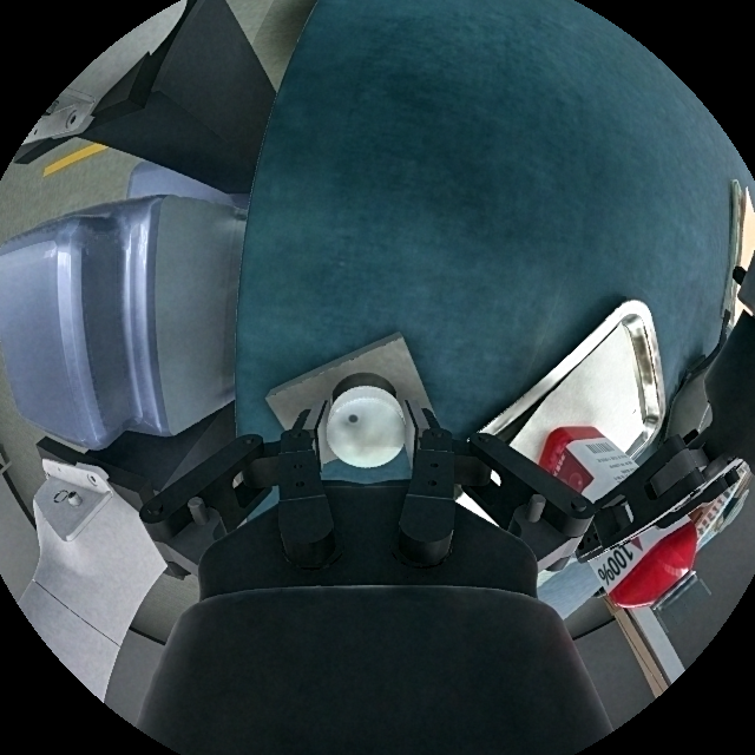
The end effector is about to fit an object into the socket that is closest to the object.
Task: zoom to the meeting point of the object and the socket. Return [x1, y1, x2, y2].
[300, 320, 440, 460]
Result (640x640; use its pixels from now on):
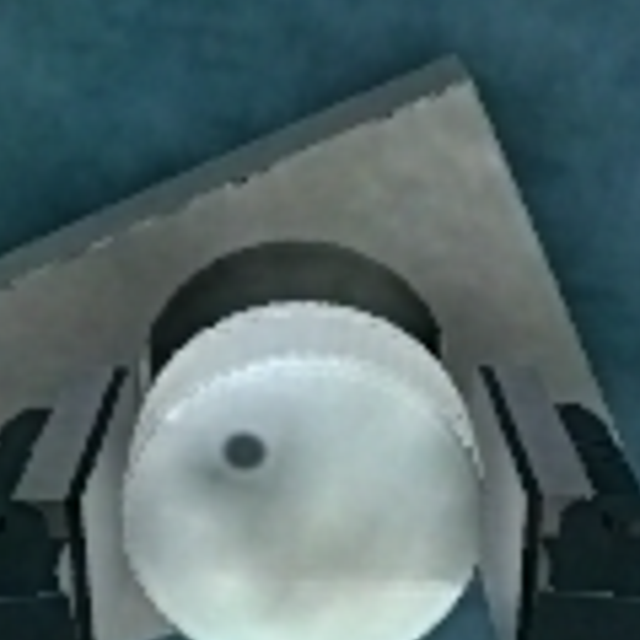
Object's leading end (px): (303, 459)
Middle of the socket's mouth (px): (295, 384)
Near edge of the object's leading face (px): (297, 298)
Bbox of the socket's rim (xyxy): [140, 239, 448, 514]
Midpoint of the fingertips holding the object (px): (303, 461)
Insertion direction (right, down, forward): [-0.06, -0.37, 0.93]
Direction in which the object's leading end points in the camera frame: [-0.05, -0.30, 0.95]
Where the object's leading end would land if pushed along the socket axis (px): (299, 382)
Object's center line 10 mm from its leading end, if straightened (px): (305, 502)
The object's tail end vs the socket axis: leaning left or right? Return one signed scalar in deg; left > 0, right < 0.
0.3
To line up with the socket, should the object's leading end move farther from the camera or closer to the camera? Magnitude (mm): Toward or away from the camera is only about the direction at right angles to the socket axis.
0.3 mm farther
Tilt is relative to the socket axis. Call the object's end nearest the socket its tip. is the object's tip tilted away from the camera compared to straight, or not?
yes
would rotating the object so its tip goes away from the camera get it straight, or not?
no
